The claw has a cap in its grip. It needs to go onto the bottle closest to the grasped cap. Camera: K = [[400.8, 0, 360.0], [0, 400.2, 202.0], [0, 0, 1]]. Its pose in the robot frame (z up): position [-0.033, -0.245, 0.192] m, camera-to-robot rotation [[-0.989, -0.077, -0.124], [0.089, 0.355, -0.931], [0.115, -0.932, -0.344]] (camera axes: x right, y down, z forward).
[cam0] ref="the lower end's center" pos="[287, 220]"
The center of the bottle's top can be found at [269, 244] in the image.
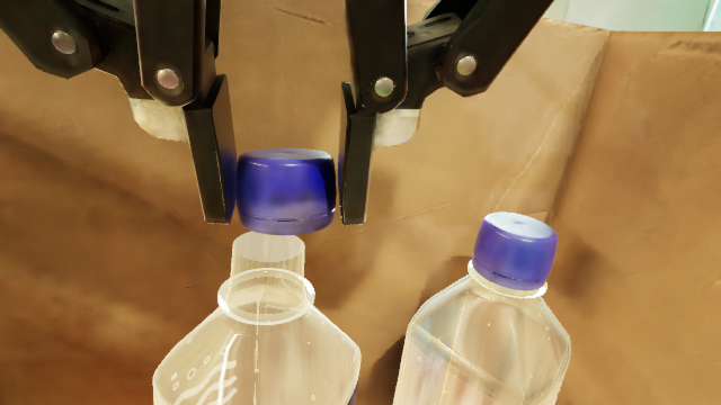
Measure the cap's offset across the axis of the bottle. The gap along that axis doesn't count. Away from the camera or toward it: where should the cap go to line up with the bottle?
Toward it

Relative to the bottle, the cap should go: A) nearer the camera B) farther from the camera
A

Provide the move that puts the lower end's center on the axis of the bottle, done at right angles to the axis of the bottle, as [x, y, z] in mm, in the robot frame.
[5.3, 1.6, 0.0]

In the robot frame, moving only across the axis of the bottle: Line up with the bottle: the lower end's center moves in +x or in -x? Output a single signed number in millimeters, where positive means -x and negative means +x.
-5.3

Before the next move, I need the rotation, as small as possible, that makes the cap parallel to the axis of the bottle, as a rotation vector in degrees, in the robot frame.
[-6, -4, 0]

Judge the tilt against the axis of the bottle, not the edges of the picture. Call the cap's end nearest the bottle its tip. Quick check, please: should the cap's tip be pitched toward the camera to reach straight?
No

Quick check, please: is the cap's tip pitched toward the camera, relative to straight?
Yes
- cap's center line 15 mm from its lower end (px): [287, 174]
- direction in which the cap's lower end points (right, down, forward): [-0.04, 0.97, 0.26]
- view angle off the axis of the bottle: 63 deg
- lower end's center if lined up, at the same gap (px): [270, 221]
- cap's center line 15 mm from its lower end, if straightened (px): [290, 176]
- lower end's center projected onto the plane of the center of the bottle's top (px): [286, 243]
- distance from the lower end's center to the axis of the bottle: 5.6 mm
